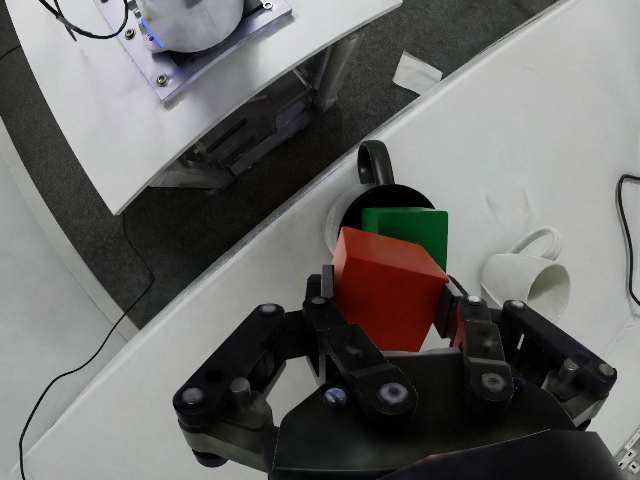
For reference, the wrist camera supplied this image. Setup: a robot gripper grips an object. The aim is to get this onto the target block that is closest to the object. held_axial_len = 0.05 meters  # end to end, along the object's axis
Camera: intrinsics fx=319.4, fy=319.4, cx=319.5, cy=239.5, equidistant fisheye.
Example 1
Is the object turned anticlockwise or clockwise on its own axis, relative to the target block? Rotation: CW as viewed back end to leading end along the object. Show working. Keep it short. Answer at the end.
Across its leading end, its midline runs from (331, 263) to (408, 281)
Matched to the target block, that would run from (330, 273) to (411, 271)
So it's rolled about 15° clockwise
So: Clockwise
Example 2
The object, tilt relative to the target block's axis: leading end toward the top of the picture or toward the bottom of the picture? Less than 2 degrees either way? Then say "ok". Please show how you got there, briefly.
Leading end at (371, 272)
50 mm back along its center line: (384, 316)
If it were straight, that would be at (398, 301)
The difference has a component of 15.7 px toward the bottom of the picture
At about 2.03 px/mm, that's 15.7 / 2.03 = 7.7 mm
Its back end leans asin(7.7 / 50) = 9° that way, so its leading end points toward the top of the picture
So: Up
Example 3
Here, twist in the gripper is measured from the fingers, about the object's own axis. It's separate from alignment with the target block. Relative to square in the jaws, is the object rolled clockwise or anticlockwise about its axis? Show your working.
Across its leading end, its midline runs from (331, 263) to (408, 281)
Square in the fingers, that would run from (330, 272) to (411, 272)
So it's rolled about 13° clockwise
So: Clockwise
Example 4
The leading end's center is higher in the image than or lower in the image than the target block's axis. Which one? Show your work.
Leading end at (371, 272), target block at (414, 249)
Gap along the axis ≈ 10.5 mm
Pushed straight on, it lands at (367, 268)
Its miss has a component of 17.5 px toward the bottom of the picture
Scale that way ≈ 1.53 px/mm
Offset = 17.5 / 1.53 = 11.4 mm
So: Lower
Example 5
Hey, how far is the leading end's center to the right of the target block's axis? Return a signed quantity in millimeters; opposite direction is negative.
-31.9
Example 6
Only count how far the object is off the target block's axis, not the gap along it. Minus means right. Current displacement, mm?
31.9 mm
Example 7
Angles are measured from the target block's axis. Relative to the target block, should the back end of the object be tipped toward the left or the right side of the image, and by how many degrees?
Toward the right side, 7 degrees
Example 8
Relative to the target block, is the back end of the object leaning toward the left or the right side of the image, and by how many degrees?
Toward the left side, 7 degrees
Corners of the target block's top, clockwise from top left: (378, 212), (449, 211), (446, 283), (378, 289)
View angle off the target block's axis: 25 degrees
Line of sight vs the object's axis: 25 degrees
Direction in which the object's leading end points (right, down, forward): [0.02, -0.31, 0.95]
